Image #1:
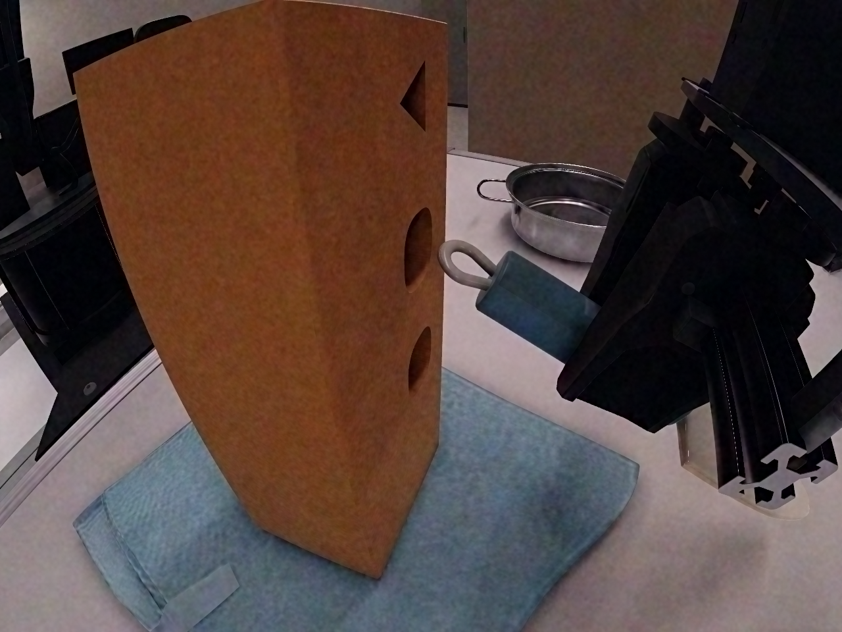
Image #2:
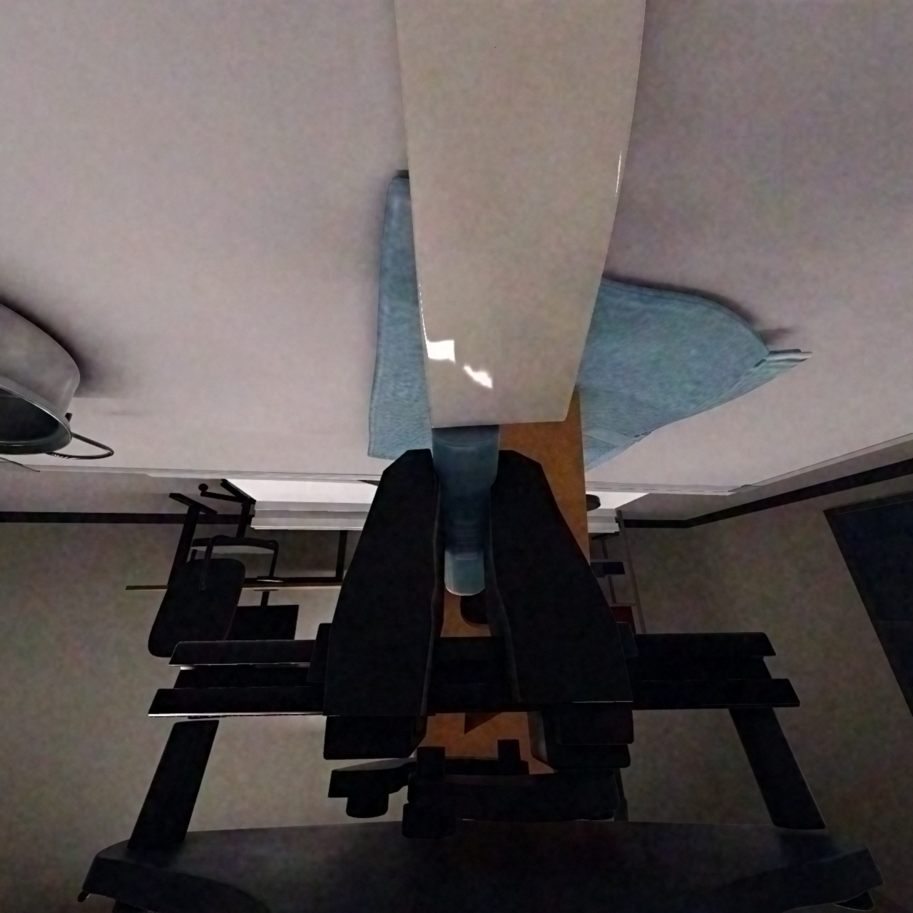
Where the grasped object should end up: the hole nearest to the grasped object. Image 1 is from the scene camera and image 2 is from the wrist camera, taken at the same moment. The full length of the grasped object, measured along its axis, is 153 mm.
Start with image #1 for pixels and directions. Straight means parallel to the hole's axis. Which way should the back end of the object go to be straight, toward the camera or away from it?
Toward the camera, by 15°.
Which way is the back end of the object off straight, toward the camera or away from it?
Away from the camera, by 15°.
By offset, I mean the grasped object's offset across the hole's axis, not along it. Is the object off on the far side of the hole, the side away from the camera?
Yes
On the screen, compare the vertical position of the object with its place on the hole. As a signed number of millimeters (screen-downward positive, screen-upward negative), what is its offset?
-1 mm
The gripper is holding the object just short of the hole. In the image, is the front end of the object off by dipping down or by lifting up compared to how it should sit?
up
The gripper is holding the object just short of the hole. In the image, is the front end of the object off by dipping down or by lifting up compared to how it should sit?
up
